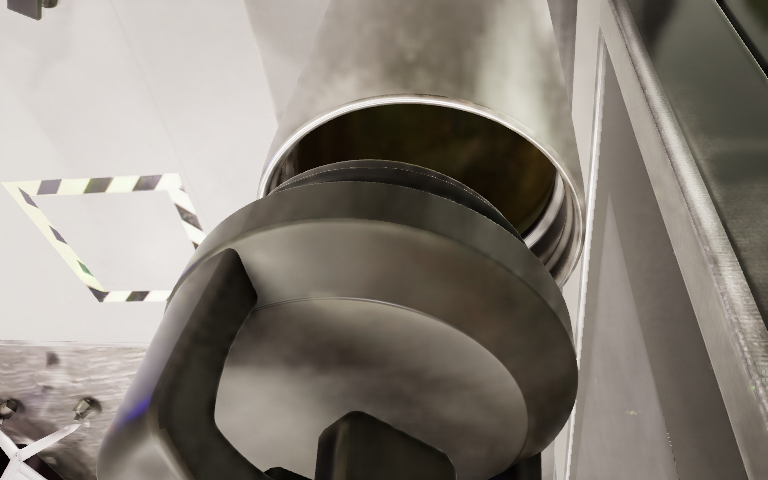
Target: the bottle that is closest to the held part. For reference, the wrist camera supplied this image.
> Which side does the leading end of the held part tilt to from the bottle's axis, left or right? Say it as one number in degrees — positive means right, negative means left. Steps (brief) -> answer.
Leading end at [383, 277]
30 mm back along its center line: [363, 388]
If it were straight, that would be at [365, 397]
The difference has a component of 3.2 px left
At about 5.46 px/mm, that's 3.2 / 5.46 = 0.6 mm
Its tail end leans asin(0.6 / 30) = 1° that way, so its leading end points right
Final answer: +1
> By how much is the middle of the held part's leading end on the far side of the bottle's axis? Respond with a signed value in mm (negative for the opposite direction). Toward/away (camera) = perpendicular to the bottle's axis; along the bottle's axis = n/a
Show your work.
Leading end at [383, 277], bottle at [415, 239]
Gap along the axis ≈ 9.2 mm
Pushed straight in, it lands at [388, 248]
Its miss has a component of 11.9 px away from the camera
Scale that way ≈ 3.11 px/mm
Offset = 11.9 / 3.11 = 3.8 mm
Final answer: +3.8
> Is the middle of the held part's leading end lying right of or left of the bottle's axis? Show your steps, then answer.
Leading end at [383, 277], bottle at [415, 239]
Gap along the axis ≈ 9.2 mm
Pushed straight in, it lands at [388, 248]
Its miss has a component of 26.1 px left
Scale that way ≈ 4.39 px/mm
Offset = 26.1 / 4.39 = 5.9 mm
Final answer: Left
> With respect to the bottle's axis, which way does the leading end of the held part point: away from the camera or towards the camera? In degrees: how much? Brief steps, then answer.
If it were straight, the held part would be seen about 48° from end-on
It's seen about 43° from end-on
Its tail end leans 48 - 43 = 5° towards the camera, so its leading end points away from the camera
Final answer: Away, 5°
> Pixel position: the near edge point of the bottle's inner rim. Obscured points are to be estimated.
[435, 104]
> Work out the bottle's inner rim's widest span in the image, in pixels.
315 px
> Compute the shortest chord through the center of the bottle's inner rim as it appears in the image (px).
228 px
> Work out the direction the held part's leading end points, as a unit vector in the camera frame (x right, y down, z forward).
[0.12, -0.62, 0.77]
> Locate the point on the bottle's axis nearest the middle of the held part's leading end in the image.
[412, 269]
